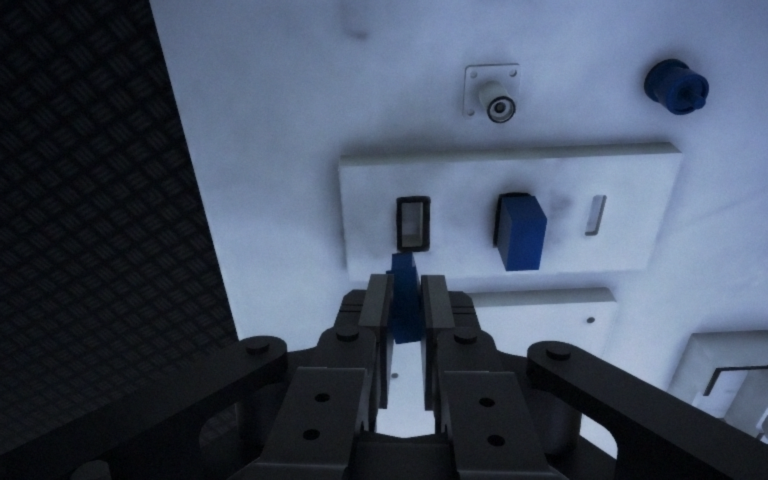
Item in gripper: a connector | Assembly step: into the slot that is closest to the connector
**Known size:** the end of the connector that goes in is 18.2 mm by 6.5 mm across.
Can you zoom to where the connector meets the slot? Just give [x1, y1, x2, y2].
[310, 190, 490, 370]
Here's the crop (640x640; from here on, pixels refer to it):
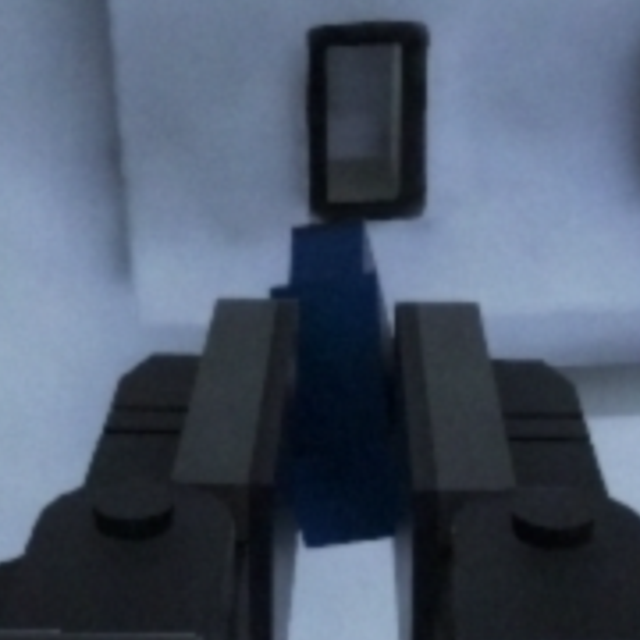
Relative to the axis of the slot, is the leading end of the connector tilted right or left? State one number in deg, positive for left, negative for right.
-4
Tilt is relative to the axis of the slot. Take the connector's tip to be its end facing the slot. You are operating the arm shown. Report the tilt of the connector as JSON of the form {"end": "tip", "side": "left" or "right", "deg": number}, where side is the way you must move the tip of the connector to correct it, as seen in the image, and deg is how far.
{"end": "tip", "side": "left", "deg": 4}
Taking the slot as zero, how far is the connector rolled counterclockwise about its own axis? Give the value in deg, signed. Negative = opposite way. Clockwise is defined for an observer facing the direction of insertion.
11
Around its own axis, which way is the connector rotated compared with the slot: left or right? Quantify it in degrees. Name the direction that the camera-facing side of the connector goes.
Left, 11°
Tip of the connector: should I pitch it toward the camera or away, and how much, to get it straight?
Toward, 2°
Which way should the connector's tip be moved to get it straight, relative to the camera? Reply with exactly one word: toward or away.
toward
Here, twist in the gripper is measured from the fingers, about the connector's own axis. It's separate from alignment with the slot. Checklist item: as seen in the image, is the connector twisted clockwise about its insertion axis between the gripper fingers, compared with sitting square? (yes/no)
No
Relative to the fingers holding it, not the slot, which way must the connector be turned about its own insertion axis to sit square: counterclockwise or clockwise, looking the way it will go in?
Clockwise
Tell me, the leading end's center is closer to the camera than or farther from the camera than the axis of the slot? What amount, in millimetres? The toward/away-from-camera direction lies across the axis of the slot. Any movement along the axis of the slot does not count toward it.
Farther, 2.6 mm
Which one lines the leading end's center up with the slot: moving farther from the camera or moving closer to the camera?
Closer
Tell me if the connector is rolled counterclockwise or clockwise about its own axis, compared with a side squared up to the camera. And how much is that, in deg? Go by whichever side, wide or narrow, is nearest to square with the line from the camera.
Counterclockwise, 12°
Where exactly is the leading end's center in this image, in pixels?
(348, 301)
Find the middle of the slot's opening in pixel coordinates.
(363, 127)
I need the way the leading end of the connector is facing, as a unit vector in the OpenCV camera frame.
[0.04, -0.56, 0.83]
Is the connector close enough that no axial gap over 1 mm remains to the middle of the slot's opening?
No
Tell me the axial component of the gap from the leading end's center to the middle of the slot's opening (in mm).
24.1 mm
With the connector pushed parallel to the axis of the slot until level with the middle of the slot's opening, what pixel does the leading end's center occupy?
(331, 152)
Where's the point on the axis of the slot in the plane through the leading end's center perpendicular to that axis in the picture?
(384, 274)
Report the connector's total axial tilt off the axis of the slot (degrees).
5°
